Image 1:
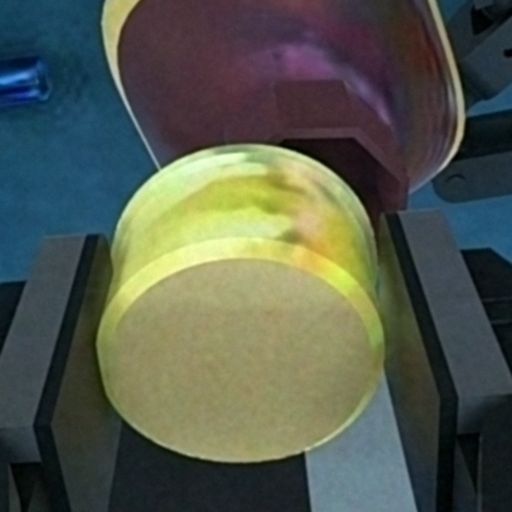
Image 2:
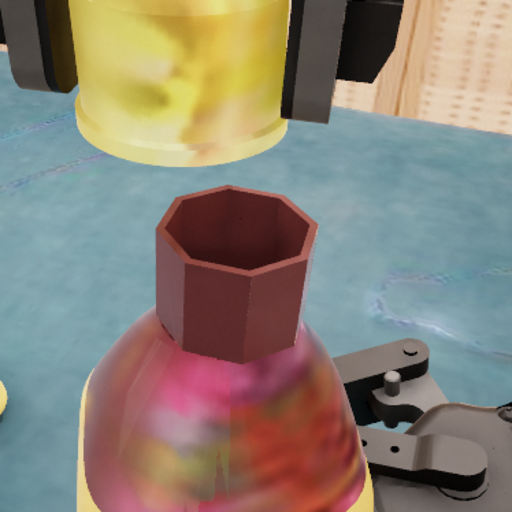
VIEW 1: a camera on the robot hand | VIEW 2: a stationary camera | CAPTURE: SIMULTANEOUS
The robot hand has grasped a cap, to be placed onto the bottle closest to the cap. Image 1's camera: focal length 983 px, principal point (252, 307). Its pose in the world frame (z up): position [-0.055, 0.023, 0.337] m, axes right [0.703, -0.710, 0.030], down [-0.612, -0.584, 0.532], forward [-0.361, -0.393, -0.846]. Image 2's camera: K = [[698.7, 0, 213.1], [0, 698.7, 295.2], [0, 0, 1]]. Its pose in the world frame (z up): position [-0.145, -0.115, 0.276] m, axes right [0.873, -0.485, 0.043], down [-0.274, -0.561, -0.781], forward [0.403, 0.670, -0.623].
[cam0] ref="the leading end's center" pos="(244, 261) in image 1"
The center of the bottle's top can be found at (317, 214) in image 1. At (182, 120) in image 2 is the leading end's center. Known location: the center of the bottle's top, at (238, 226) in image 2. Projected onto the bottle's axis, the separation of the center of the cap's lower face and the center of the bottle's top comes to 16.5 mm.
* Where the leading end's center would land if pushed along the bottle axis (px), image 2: (181, 209)
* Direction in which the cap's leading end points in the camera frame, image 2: [-0.02, 0.78, 0.63]
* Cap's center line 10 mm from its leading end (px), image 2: (182, 58)
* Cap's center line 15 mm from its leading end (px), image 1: (245, 327)
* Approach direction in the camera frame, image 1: [-0.03, -0.53, 0.85]
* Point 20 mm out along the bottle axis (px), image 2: (247, 114)
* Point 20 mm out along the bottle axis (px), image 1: (330, 286)
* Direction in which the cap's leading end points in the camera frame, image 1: [-0.01, -0.55, 0.84]
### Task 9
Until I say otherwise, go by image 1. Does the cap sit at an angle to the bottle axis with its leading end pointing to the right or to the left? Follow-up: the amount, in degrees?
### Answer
Right, 1°
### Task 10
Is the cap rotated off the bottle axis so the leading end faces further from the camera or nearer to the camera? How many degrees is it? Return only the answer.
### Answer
Nearer, 1°
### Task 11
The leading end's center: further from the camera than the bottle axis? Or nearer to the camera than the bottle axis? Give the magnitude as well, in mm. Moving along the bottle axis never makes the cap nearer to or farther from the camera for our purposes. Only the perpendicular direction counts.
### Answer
Nearer, 3.1 mm
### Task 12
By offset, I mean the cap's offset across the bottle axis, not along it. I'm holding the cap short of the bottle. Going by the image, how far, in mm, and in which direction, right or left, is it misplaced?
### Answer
10.5 mm, left
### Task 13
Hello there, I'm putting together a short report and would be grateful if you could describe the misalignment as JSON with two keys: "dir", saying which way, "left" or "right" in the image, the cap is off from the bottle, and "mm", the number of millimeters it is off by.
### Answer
{"dir": "left", "mm": 10.5}
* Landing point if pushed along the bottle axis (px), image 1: (241, 203)
